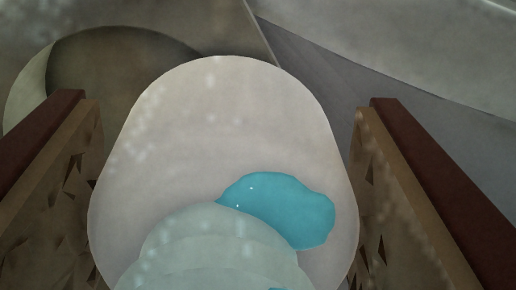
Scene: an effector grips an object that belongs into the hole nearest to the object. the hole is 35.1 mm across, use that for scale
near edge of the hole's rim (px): [133, 26]
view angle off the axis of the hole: 25°
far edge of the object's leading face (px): [216, 245]
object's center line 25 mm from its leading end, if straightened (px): [239, 263]

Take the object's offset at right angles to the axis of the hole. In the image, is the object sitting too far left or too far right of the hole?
Right

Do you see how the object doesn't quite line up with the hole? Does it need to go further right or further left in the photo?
It needs to go further left.
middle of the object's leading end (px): [228, 158]
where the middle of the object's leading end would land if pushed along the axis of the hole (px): [227, 148]
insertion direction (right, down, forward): [-0.10, -0.41, 0.90]
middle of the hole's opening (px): [127, 143]
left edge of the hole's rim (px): [2, 132]
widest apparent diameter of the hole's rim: 243 px
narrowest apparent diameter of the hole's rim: 214 px

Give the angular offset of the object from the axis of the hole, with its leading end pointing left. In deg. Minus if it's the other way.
-4

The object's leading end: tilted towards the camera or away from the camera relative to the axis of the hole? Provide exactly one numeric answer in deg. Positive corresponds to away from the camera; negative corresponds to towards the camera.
-1

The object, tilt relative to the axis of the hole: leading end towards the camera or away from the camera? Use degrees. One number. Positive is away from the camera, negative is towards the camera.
-1
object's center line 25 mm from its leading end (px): [223, 264]
